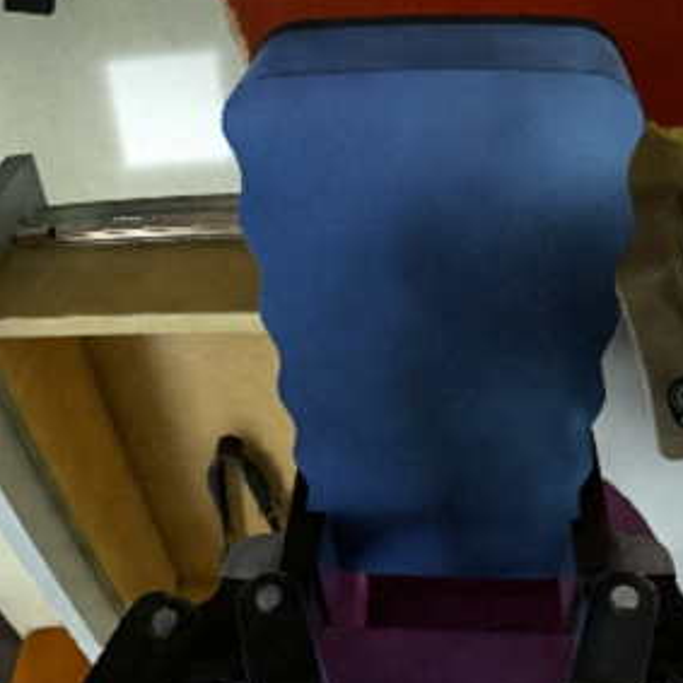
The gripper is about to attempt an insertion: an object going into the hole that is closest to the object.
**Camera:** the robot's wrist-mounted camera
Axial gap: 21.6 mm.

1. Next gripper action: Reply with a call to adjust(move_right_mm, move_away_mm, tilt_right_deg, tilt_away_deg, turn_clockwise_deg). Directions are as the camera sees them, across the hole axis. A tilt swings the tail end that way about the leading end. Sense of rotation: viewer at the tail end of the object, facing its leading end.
adjust(6.0, 0.6, 1, 0, 0)

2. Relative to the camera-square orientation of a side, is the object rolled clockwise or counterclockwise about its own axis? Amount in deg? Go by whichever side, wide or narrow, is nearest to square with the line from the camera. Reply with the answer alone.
3.7° clockwise
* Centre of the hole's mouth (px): (471, 586)
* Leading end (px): (446, 537)
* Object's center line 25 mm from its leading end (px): (445, 462)
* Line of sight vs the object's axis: 34.8°
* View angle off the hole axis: 31.1°
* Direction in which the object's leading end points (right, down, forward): [0.07, 0.66, 0.75]
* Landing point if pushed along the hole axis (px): (446, 588)
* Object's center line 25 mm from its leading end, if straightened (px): (446, 462)
